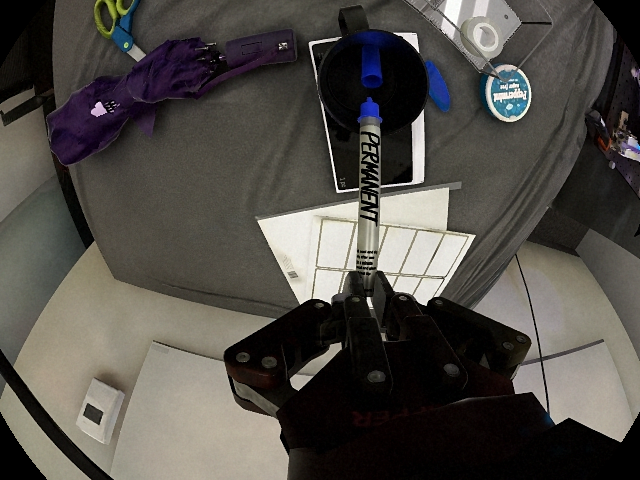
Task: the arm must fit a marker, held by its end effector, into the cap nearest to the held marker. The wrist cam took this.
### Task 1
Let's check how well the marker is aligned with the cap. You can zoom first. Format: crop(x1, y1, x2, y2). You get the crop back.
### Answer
crop(310, 20, 440, 150)
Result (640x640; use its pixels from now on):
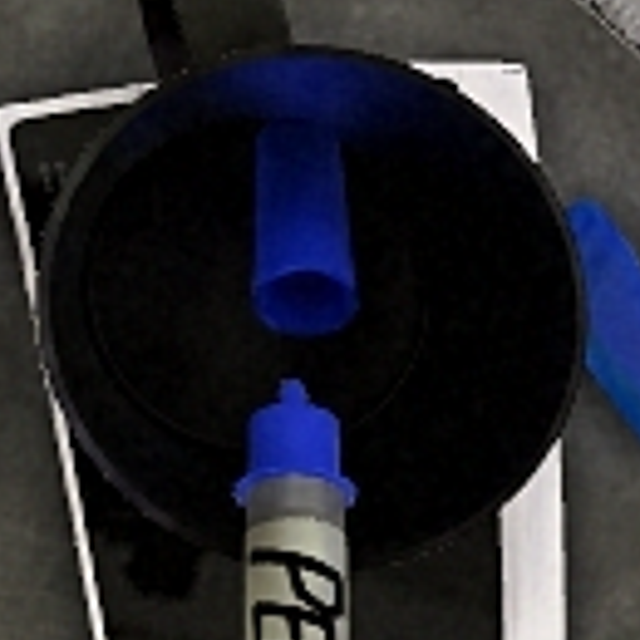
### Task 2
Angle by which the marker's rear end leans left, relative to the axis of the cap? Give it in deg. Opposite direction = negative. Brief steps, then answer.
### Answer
Leading end at (292, 381)
30 mm back along its center line: (295, 557)
If it were straight, that would be at (294, 538)
The difference has a component of 0.8 px right
At about 7.08 px/mm, that's 0.8 / 7.08 = 0.1 mm
Its rear end leans asin(0.1 / 30) = 0° that way
=> 0
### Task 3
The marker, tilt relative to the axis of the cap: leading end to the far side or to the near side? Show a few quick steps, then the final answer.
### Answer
Leading end at (292, 381)
30 mm back along its center line: (295, 557)
If it were straight, that would be at (294, 538)
The difference has a component of 21.8 px to the far side
At about 3.86 px/mm, that's 21.8 / 3.86 = 5.6 mm
Its rear end leans asin(5.6 / 30) = 11° that way, so its leading end points to the near side
=> near side
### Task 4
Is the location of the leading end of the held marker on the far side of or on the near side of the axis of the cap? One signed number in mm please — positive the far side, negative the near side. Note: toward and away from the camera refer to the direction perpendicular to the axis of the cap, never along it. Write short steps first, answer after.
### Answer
Leading end at (292, 381), cap at (305, 301)
Gap along the axis ≈ 28.2 mm
Pushed straight in, it lands at (288, 260)
Its miss has a component of 41.5 px to the near side
Scale that way ≈ 4.1 px/mm
Offset = 41.5 / 4.1 = 10.1 mm
=> -10.1
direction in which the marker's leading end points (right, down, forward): [0.04, -1.00, -0.04]
